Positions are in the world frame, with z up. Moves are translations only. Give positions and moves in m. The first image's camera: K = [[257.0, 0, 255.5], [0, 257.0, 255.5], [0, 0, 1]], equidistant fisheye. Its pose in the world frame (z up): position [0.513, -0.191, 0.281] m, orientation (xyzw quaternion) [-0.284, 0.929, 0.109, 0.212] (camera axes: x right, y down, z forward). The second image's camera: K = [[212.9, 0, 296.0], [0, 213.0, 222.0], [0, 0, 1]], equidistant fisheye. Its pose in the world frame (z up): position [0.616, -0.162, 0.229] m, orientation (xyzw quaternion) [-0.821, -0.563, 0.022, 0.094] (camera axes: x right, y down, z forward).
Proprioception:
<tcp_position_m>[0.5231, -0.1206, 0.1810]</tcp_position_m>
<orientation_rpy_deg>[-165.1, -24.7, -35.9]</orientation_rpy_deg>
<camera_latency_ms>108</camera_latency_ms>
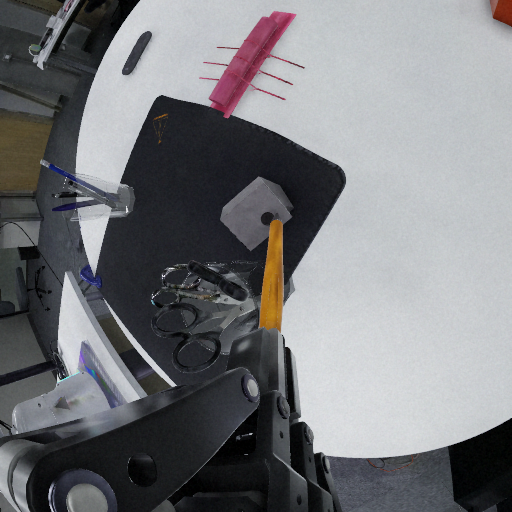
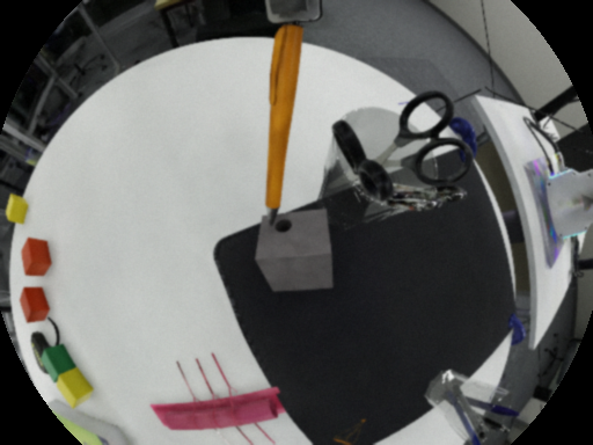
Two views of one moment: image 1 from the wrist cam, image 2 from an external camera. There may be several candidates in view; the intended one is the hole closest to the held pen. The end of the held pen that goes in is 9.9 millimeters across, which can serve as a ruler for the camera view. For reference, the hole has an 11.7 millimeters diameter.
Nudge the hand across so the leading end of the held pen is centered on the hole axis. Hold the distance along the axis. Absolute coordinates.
[0.5269, -0.1132, 0.1837]
